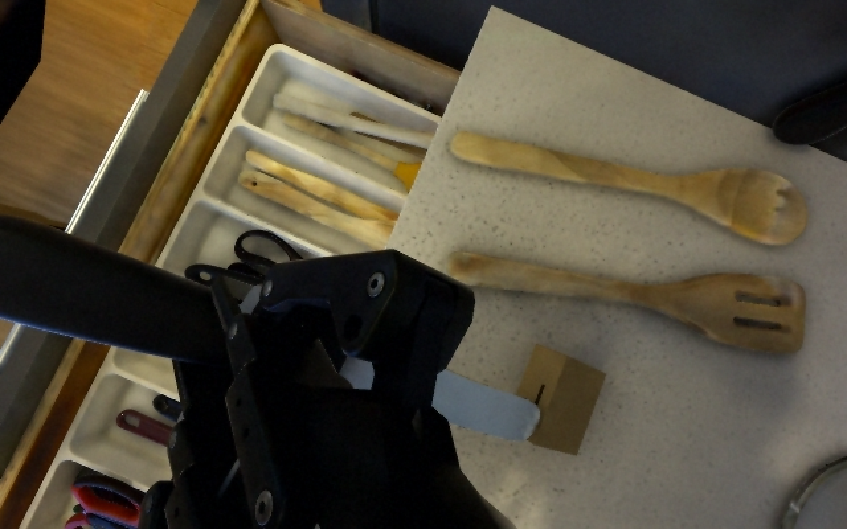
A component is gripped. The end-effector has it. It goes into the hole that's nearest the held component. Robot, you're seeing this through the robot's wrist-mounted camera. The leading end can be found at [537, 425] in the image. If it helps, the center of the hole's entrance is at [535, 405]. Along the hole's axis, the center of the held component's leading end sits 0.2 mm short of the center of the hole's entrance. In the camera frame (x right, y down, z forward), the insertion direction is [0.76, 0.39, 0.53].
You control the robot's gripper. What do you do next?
Turn the component 3° counterclockwise, as seen from its rear end. Shift the component 11.6 mm up in the image and 4.6 mm away from the camera. Then guide it straight in.
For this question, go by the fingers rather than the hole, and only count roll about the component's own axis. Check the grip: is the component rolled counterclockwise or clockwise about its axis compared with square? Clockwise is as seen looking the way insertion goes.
counterclockwise
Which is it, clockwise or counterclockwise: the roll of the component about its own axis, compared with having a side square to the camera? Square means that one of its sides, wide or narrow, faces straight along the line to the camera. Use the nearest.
clockwise
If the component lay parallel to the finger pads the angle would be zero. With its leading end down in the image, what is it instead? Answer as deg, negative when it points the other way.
-1
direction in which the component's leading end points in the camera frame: [0.76, 0.38, 0.52]
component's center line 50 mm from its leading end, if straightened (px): [484, 409]
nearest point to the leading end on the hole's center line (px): [535, 405]
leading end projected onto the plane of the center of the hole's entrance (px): [537, 425]
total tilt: 0°
